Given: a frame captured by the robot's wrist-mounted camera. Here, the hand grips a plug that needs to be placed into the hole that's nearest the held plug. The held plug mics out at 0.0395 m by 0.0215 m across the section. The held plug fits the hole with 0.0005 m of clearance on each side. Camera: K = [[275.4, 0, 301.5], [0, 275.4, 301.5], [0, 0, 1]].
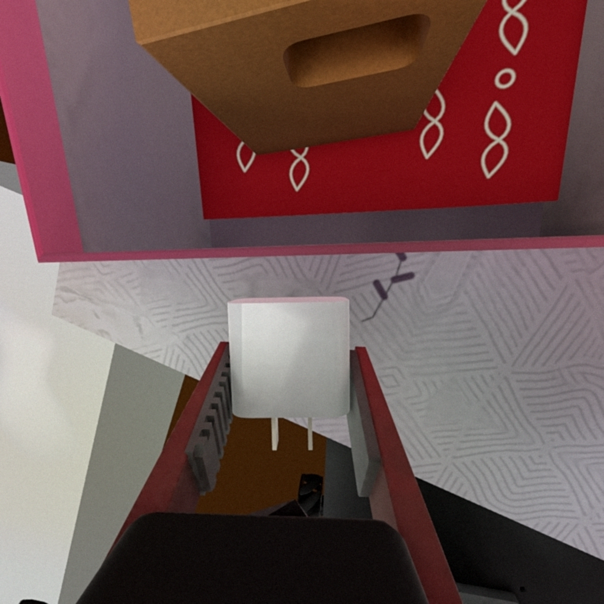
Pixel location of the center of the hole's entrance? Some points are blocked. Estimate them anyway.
x=352, y=56
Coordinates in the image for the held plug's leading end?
x=289, y=299
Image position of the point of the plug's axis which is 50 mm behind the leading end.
x=292, y=438
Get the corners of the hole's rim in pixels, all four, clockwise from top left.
x=277, y=46, x=437, y=8, x=416, y=65, x=294, y=90
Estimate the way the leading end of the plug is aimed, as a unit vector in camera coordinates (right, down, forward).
[-0.02, -1.00, -0.09]
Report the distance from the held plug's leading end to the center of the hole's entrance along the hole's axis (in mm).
71.0 mm
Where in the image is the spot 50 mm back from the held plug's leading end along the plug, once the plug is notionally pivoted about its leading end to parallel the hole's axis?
x=303, y=429
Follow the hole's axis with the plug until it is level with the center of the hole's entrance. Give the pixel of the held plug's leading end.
x=264, y=62
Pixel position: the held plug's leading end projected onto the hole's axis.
x=365, y=291
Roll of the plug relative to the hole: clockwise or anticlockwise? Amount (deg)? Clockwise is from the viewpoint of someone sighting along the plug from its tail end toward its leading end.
clockwise, 9°
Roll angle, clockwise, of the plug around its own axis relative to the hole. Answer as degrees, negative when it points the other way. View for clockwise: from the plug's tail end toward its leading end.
9
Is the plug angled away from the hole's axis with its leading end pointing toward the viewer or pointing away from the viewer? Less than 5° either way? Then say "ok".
away
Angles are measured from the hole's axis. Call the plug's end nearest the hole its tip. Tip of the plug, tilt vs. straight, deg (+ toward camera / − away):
-6°
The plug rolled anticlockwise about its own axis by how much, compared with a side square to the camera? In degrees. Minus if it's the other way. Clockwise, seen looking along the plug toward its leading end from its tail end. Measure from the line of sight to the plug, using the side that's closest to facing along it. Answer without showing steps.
4
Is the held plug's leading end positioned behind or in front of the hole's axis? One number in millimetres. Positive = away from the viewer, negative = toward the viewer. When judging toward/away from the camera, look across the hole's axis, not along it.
-3.8
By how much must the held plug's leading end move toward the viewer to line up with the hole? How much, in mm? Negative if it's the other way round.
-3.8
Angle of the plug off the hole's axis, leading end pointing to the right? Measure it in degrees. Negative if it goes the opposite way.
4
